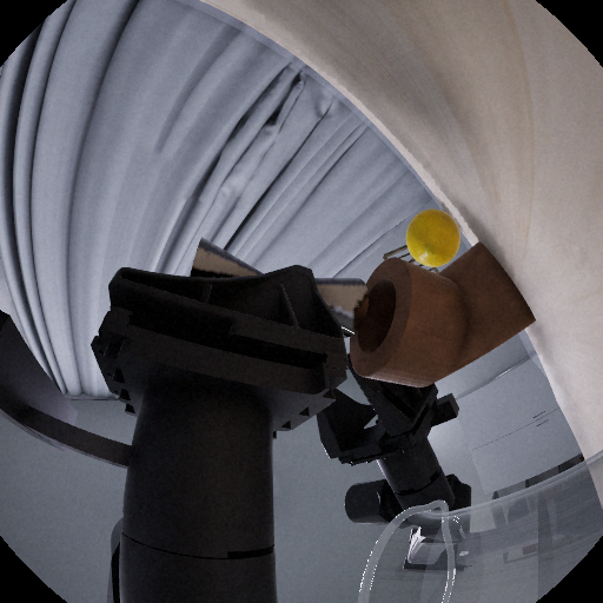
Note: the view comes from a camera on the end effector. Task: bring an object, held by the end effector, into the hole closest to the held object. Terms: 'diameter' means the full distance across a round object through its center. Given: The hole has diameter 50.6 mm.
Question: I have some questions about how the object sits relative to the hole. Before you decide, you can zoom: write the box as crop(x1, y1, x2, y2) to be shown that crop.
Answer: crop(160, 190, 440, 470)
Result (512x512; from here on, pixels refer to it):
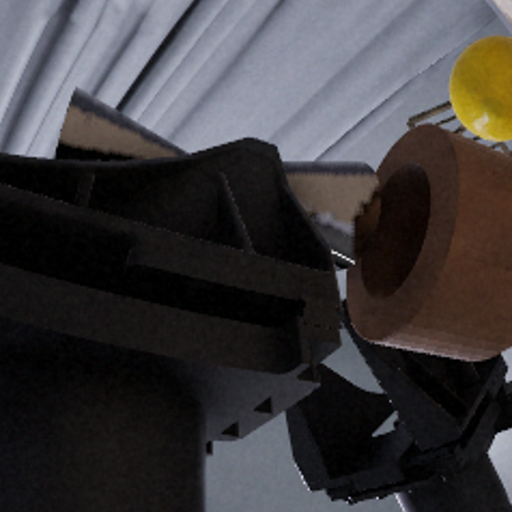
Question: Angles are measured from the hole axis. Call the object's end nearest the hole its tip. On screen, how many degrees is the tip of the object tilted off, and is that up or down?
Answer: 2°, up
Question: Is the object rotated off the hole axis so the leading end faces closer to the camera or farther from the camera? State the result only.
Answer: farther
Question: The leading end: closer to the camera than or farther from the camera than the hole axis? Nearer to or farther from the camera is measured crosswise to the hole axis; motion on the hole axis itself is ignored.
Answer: farther
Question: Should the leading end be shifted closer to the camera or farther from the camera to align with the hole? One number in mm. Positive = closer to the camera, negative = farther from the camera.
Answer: 29.2
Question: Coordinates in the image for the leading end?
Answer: x=347, y=215
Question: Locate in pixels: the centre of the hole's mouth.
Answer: x=392, y=230
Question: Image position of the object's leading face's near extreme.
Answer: x=378, y=224
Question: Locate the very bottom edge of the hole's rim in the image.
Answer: x=371, y=297
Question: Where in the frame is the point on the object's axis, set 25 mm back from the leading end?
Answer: x=294, y=201
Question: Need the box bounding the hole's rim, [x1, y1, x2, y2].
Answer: [361, 162, 430, 299]
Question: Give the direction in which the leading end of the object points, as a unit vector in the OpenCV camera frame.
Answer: [0.90, 0.23, 0.37]
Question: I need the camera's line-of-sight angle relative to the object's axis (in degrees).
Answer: 58
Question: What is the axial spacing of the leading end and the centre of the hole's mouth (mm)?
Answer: 8.2
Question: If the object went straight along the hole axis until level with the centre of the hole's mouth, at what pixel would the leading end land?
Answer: x=365, y=220
